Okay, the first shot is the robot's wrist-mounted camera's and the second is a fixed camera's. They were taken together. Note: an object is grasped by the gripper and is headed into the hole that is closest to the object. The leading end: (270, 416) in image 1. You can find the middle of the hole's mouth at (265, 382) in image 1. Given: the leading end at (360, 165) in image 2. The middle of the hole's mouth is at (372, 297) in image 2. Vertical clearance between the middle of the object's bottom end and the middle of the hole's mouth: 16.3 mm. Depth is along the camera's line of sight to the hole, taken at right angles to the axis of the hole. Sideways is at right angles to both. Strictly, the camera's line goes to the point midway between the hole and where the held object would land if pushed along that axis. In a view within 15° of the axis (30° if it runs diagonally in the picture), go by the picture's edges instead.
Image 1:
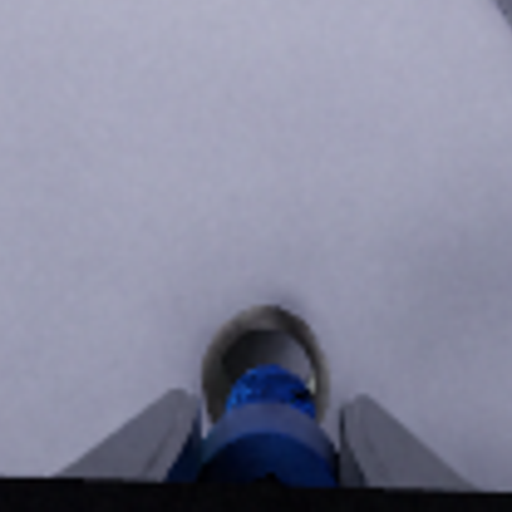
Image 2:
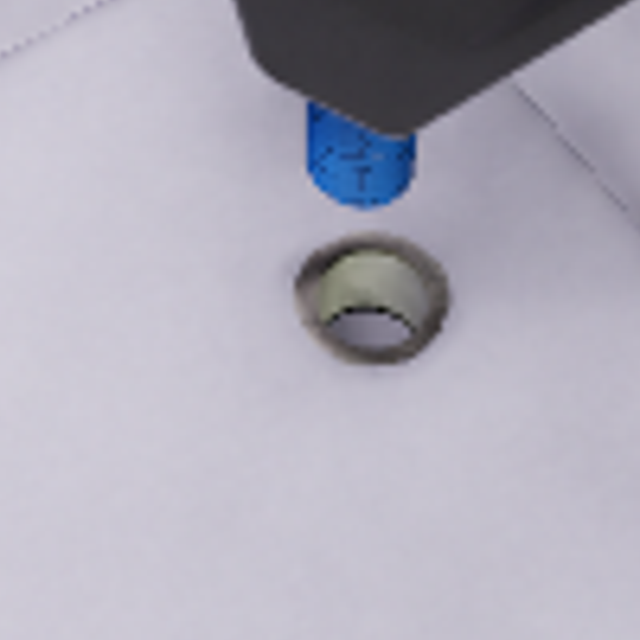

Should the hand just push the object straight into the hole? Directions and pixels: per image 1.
Not yet. Shift the object 0.9 mm left and 1.6 mm down in the image. Then guide it straight in.
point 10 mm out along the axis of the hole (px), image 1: (262, 414)
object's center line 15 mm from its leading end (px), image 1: (267, 471)
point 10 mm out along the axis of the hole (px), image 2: (378, 226)
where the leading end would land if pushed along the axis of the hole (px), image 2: (353, 287)
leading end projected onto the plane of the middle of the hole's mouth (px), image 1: (274, 363)
